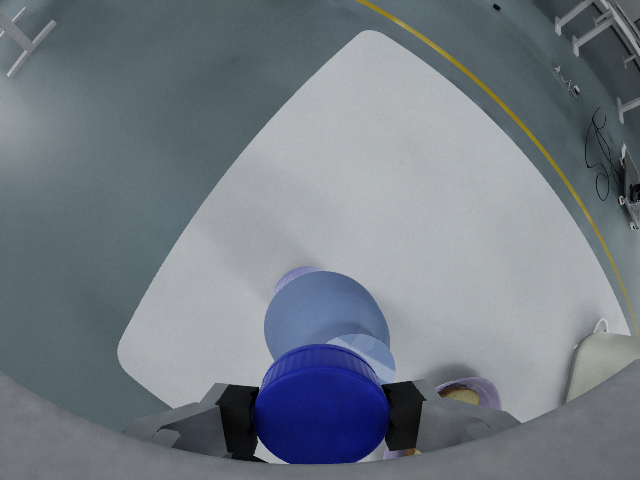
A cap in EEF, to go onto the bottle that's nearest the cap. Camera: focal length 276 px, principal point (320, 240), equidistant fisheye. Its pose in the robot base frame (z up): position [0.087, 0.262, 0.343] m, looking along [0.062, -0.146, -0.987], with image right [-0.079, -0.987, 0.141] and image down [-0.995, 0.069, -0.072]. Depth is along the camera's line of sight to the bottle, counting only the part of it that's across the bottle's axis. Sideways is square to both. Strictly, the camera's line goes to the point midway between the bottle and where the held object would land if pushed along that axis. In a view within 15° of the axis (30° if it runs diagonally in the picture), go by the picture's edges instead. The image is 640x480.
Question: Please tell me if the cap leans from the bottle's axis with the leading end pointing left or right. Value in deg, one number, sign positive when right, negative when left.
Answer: 8

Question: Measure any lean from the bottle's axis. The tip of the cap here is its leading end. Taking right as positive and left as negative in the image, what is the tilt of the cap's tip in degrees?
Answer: 8°

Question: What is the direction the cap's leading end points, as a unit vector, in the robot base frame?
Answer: [0.02, -0.13, -0.99]

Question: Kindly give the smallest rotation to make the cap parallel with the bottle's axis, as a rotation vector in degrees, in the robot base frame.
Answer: [8, 1, 0]

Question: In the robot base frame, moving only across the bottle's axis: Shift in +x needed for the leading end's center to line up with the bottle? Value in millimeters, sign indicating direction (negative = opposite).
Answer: 1.8

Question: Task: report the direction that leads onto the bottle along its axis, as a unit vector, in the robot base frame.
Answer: [0.00, 0.00, -1.00]

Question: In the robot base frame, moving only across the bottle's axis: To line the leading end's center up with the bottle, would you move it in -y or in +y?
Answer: -y
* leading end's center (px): (320, 396)
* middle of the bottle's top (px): (353, 376)
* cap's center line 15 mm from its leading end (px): (321, 420)
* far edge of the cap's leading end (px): (342, 437)
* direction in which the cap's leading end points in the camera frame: [-0.01, 0.04, 1.00]
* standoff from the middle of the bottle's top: 8.9 mm
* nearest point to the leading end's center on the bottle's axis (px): (359, 386)
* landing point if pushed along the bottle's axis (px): (317, 385)
